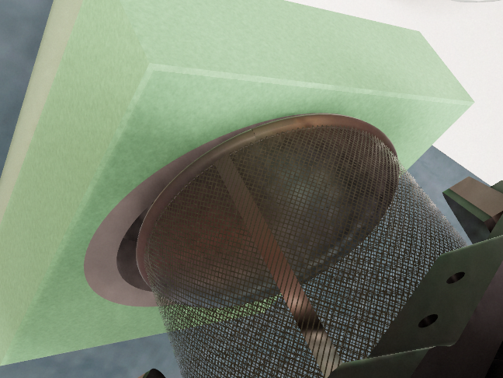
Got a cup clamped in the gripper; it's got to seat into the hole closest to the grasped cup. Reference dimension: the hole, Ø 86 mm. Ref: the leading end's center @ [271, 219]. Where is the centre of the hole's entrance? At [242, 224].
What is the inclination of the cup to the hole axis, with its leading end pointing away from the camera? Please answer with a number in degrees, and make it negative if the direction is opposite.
+9
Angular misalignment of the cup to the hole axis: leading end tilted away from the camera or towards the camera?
Away
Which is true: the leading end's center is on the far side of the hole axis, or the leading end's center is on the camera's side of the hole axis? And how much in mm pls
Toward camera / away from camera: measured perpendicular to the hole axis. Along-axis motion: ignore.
Camera's side, 15.3 mm
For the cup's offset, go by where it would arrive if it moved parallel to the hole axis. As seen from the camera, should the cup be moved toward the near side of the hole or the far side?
far
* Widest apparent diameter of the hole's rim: 261 px
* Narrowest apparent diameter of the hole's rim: 114 px
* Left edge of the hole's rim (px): [127, 282]
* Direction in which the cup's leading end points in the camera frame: [-0.36, -0.74, 0.57]
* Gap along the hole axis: 10.3 mm
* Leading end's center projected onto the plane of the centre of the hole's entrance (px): [257, 193]
